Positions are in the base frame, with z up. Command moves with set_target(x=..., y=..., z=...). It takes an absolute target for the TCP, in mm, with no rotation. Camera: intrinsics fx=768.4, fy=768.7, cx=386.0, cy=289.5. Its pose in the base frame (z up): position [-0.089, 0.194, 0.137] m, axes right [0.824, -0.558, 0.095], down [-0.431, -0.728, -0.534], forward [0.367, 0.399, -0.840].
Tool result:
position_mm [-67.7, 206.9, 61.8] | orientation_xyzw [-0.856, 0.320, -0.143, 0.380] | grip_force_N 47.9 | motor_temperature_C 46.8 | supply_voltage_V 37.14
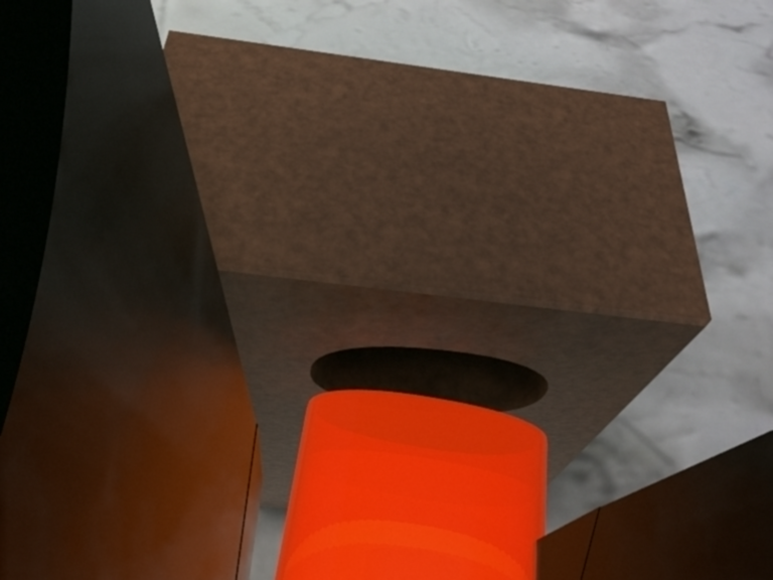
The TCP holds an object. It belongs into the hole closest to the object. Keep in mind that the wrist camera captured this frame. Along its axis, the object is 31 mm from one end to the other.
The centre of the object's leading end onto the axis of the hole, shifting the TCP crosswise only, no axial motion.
set_target(x=-67.2, y=206.5, z=58.8)
